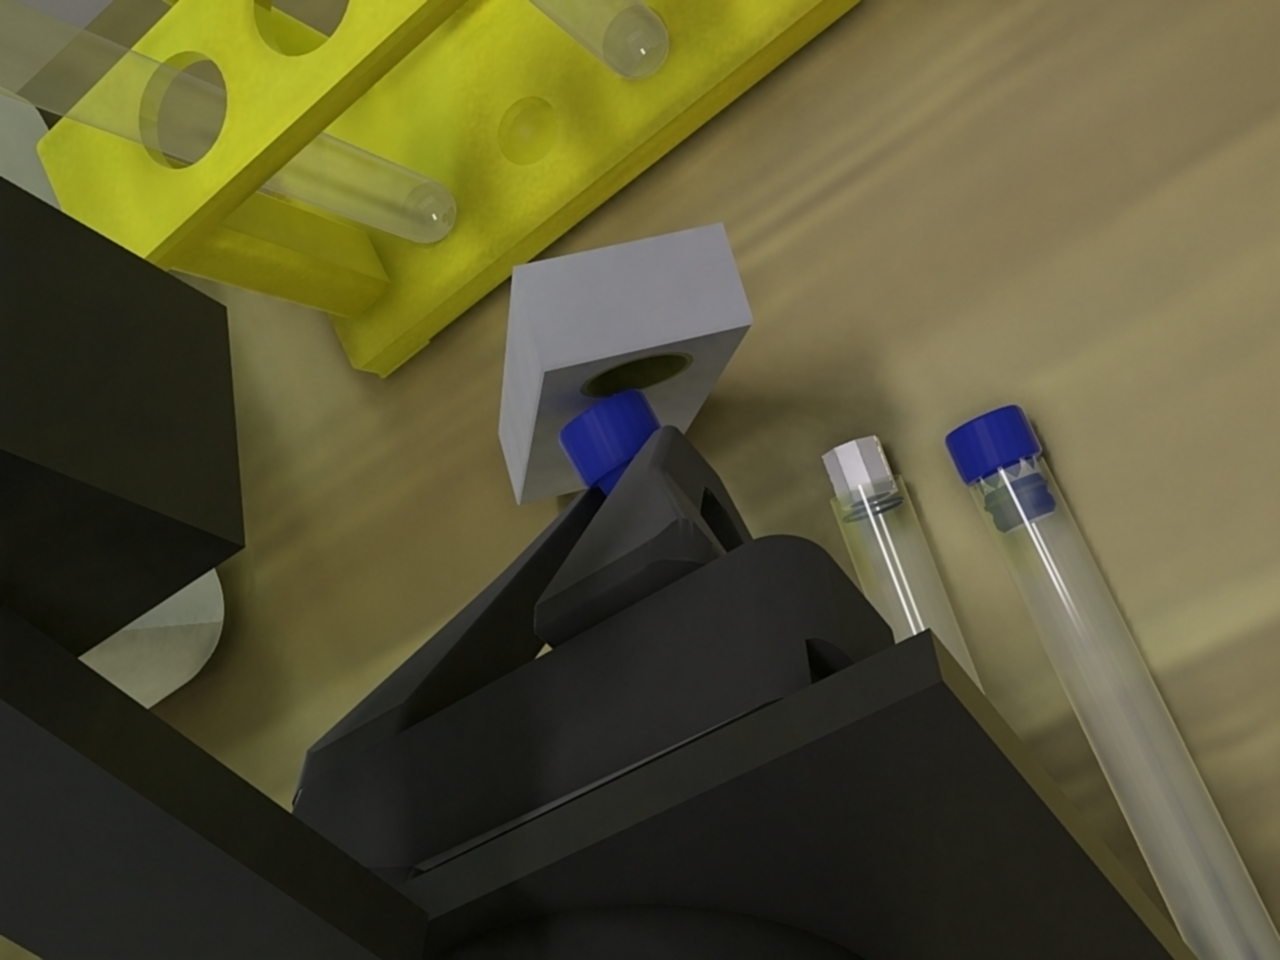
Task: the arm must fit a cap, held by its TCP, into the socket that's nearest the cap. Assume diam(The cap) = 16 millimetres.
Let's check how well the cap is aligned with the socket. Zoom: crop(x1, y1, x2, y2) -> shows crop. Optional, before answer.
crop(420, 290, 740, 610)
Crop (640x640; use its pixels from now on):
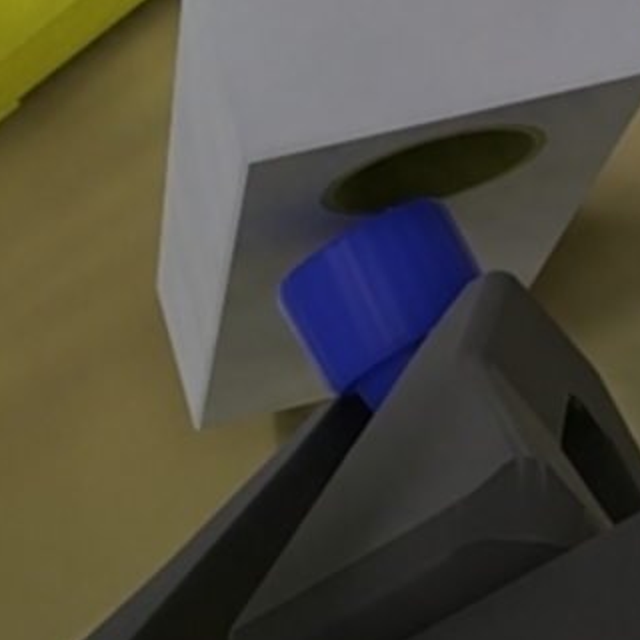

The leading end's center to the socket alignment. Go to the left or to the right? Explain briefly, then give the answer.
Leading end at (356,245), socket at (433,171)
Gap along the axis ≈ 2.8 mm
Pushed straight in, it lands at (347,214)
Its miss has a component of 94.9 px to the left
Scale that way ≈ 12.23 px/mm
Offset = 94.9 / 12.23 = 7.8 mm
Final answer: Right

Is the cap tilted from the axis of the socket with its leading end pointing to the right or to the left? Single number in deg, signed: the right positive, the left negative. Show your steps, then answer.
Leading end at (356,245)
10 mm back along its center line: (417,349)
If it were straight, that would be at (389,359)
The difference has a component of 29.6 px to the right
At about 12.2 px/mm, that's 29.6 / 12.2 = 2.4 mm
Its back end leans asin(2.4 / 10) = 14° that way, so its leading end points to the left
Final answer: -14

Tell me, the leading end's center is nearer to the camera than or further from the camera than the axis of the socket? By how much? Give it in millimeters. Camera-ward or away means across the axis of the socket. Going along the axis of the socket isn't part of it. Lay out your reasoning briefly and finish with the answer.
Leading end at (356,245), socket at (433,171)
Gap along the axis ≈ 2.8 mm
Pushed straight in, it lands at (347,214)
Its miss has a component of 17.2 px further from the camera
Scale that way ≈ 3.28 px/mm
Offset = 17.2 / 3.28 = 5.2 mm
Final answer: Further, 5.2 mm

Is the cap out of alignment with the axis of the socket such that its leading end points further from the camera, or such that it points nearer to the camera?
Nearer

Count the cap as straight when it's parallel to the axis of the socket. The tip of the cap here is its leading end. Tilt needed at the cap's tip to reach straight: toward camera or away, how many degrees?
Away, 4°

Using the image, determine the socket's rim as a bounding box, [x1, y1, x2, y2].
[332, 129, 535, 210]

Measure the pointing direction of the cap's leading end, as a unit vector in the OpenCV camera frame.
[-0.50, -0.86, 0.11]
